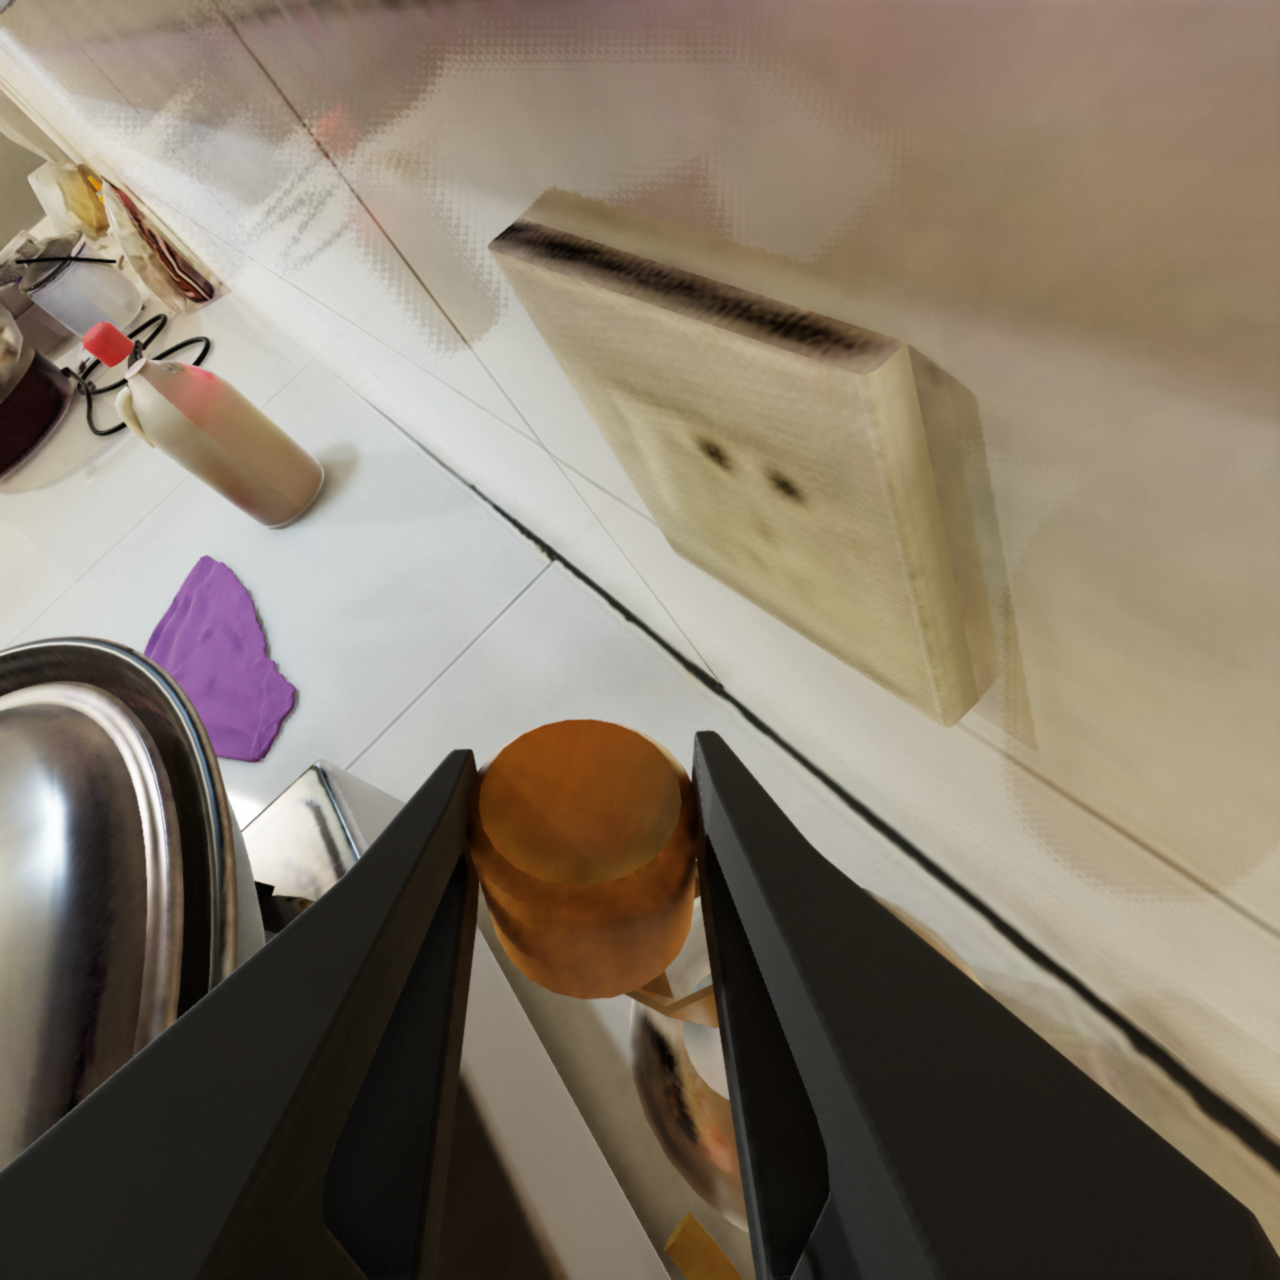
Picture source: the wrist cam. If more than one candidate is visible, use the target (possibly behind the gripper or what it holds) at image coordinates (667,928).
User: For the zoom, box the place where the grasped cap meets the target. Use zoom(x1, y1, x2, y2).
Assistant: zoom(390, 590, 870, 1070)
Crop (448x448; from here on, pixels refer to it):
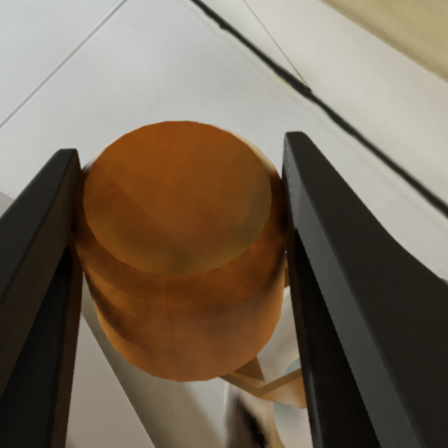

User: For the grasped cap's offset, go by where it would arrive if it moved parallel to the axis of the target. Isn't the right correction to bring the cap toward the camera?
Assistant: Yes

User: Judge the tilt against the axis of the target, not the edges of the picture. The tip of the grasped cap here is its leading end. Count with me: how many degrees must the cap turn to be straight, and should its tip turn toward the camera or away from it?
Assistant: 17 degrees, toward the camera.

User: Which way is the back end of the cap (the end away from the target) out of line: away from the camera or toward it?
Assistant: Toward it

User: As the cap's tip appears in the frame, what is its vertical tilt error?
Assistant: Tip tilted down

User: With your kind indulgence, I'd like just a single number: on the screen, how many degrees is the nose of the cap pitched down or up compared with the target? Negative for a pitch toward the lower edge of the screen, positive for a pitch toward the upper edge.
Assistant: -26°

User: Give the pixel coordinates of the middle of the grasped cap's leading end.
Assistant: (189,286)

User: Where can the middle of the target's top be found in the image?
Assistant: (259,316)

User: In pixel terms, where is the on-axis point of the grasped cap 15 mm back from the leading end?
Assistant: (189,239)

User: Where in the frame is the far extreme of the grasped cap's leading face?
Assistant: (117,238)

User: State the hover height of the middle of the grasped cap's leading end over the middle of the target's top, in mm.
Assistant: 19.6 mm

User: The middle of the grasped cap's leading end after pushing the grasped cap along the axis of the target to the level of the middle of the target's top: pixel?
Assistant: (234,307)

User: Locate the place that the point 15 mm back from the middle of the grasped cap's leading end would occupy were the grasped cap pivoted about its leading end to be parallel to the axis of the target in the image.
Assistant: (146,265)

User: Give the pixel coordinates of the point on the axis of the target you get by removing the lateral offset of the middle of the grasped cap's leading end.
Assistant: (215,295)

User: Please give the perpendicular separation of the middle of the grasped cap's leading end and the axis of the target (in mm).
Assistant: 5.7 mm
